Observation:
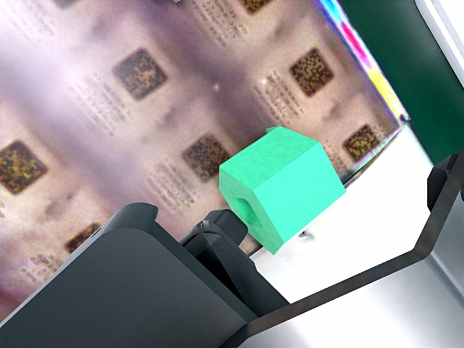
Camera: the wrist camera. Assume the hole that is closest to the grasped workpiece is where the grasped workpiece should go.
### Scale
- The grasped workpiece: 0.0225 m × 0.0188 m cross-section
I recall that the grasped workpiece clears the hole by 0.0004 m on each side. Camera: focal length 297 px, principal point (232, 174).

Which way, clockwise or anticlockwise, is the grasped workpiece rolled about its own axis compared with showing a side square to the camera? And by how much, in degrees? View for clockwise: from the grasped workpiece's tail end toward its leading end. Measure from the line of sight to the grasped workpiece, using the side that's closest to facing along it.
21 deg clockwise
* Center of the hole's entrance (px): (247, 212)
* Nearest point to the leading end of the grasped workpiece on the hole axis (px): (232, 223)
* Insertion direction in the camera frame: [0.78, -0.54, 0.31]
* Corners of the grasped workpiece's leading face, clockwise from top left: (212, 208), (230, 206), (252, 228), (232, 228)
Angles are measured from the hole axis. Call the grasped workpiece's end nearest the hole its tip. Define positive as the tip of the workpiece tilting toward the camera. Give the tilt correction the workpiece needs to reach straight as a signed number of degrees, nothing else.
7
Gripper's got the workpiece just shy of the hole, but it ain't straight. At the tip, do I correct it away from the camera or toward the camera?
Toward
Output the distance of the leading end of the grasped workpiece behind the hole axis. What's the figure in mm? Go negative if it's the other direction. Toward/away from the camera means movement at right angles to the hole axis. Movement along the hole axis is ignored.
-5.0
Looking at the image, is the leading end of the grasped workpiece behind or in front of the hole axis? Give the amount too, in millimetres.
5.0 mm in front
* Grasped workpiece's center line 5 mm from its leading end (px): (226, 225)
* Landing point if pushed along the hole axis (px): (246, 207)
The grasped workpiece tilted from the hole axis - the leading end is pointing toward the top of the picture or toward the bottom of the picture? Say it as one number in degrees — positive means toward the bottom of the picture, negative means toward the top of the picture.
-15
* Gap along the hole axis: 10.3 mm
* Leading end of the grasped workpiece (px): (231, 218)
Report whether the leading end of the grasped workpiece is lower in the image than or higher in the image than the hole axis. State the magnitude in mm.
2.6 mm higher
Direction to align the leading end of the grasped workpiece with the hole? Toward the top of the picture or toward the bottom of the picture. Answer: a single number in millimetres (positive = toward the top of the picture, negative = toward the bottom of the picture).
-2.6
